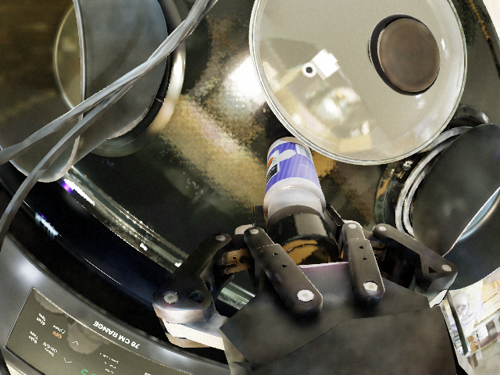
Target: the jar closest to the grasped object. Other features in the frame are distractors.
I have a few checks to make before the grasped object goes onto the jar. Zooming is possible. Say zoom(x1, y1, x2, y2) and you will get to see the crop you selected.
zoom(230, 170, 360, 300)
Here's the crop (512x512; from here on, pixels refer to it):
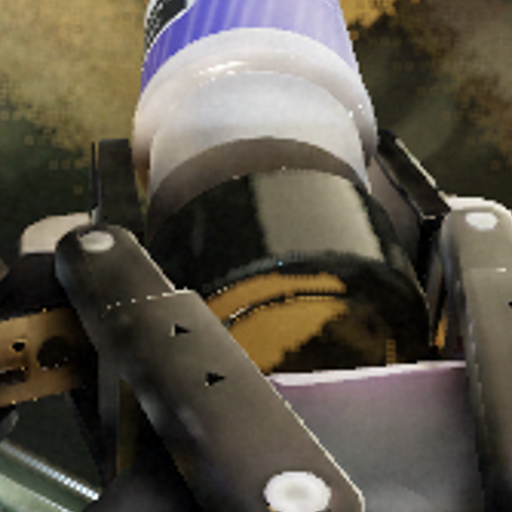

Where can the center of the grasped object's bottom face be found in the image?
(270, 277)

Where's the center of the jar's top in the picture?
(260, 228)

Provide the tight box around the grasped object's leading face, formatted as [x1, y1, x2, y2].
[139, 168, 397, 367]

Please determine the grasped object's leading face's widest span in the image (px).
264 px

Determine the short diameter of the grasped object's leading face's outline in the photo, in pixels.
192 px

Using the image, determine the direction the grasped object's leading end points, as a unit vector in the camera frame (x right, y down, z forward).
[0.00, -0.47, 0.88]

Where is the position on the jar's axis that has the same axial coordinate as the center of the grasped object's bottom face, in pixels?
(262, 251)

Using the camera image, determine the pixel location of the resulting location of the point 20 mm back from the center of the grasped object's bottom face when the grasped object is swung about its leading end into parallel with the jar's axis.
(276, 375)

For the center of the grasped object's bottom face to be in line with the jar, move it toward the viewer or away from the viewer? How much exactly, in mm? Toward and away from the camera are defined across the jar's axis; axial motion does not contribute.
Toward, 6.4 mm

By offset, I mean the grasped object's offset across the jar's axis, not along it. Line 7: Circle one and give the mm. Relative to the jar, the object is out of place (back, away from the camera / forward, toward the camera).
Back, away from the camera, 6.4 mm

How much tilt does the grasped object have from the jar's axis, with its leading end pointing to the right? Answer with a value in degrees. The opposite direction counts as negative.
-7

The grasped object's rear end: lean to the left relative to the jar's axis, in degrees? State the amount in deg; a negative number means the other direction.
-7

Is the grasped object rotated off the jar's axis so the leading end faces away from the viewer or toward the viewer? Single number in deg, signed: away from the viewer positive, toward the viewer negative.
5

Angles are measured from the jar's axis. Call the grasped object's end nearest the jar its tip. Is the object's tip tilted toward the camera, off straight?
No.
